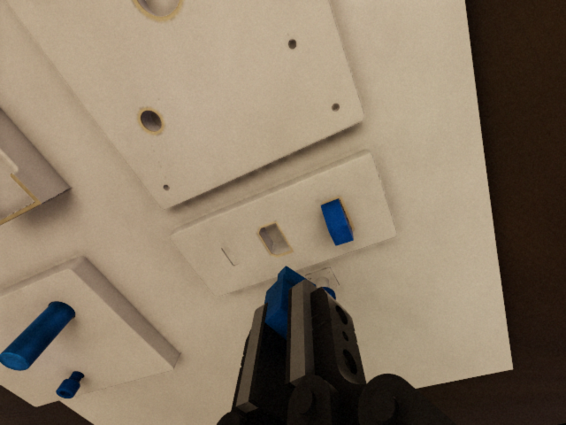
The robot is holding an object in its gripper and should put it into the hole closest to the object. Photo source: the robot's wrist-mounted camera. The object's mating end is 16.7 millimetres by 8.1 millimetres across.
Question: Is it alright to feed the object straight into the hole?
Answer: Not yet. Twist the object 28° clockwise, as seen from its rear end. Move the object 11.7 mm left and 3.3 mm away from the camera. Then guide it straight in.

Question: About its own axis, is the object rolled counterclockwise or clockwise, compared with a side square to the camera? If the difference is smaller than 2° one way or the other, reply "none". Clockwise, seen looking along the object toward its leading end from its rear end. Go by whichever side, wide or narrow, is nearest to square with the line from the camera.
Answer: Clockwise
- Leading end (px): (295, 280)
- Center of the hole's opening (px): (274, 240)
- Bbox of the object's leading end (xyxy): [278, 266, 316, 292]
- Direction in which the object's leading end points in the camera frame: [0.07, -0.47, 0.88]
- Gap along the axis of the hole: 34.0 mm
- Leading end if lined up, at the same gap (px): (268, 284)
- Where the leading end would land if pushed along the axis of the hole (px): (295, 237)
